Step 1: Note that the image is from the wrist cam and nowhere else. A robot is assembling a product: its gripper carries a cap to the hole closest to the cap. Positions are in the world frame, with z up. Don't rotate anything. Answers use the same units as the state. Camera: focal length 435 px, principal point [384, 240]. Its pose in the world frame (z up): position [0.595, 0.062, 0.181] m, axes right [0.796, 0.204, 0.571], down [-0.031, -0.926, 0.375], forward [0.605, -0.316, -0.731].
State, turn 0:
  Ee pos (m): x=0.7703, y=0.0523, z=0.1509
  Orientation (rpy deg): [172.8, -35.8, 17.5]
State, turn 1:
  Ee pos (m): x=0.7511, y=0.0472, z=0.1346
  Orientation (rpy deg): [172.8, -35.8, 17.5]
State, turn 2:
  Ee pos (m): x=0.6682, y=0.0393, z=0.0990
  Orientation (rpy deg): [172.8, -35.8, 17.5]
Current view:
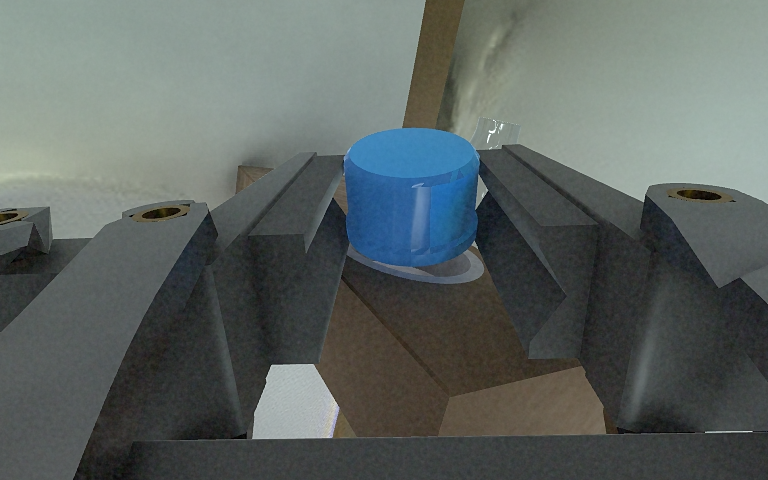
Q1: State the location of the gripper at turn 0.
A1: x=0.7703, y=0.0523, z=0.1509

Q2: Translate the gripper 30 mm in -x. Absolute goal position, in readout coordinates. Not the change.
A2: x=0.6382, y=0.0393, z=0.0990

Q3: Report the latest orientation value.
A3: [172.8, -35.8, 17.5]

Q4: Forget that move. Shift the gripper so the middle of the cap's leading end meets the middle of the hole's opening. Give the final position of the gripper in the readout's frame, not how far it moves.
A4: x=0.6790, y=0.0283, z=0.0885
